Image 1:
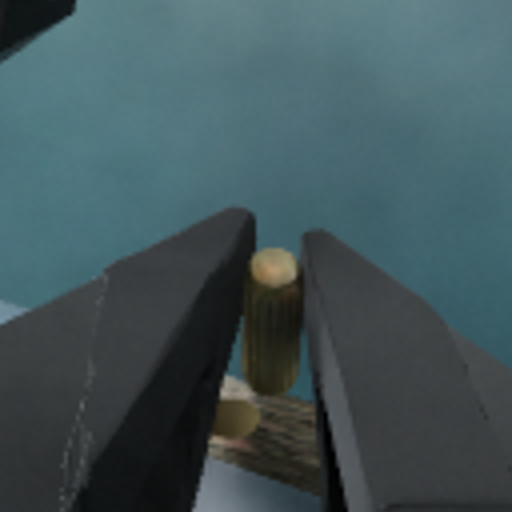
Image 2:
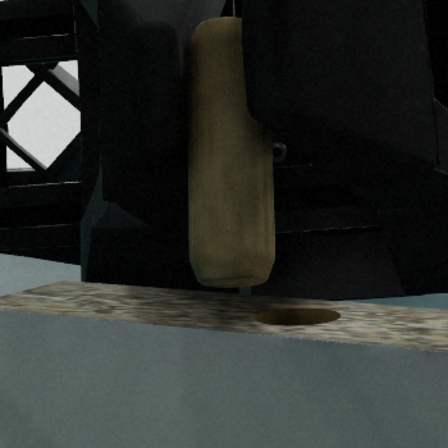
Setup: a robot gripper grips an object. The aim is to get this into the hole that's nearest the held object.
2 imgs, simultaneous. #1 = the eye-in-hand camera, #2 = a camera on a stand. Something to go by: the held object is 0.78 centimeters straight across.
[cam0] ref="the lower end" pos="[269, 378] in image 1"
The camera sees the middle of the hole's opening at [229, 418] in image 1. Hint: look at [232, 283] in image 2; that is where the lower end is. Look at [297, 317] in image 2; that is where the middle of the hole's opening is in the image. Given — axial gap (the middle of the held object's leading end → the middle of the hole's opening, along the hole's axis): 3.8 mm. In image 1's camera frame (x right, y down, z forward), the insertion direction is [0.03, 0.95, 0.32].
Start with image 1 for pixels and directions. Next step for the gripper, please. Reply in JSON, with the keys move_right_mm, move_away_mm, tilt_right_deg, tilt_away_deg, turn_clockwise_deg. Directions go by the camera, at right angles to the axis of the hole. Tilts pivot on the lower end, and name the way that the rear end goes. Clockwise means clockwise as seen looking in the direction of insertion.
{"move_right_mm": -5.6, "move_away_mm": -3.2, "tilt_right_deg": -2, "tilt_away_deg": 20, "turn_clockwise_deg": 0}
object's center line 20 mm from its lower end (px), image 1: [273, 289]
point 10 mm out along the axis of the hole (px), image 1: [227, 355]
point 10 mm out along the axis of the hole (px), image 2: [294, 208]
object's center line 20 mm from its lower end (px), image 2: [228, 73]
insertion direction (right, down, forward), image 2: [0.02, 1.00, 0.02]
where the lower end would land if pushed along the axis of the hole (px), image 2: [234, 325]
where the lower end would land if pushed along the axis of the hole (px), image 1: [270, 402]

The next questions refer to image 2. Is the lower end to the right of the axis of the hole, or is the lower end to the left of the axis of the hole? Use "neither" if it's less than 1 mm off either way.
left

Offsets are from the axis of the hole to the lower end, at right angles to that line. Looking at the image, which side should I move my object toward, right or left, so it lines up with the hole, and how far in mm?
Right, 5.8 mm

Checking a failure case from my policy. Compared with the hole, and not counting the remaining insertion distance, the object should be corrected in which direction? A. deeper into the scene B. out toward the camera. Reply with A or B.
A
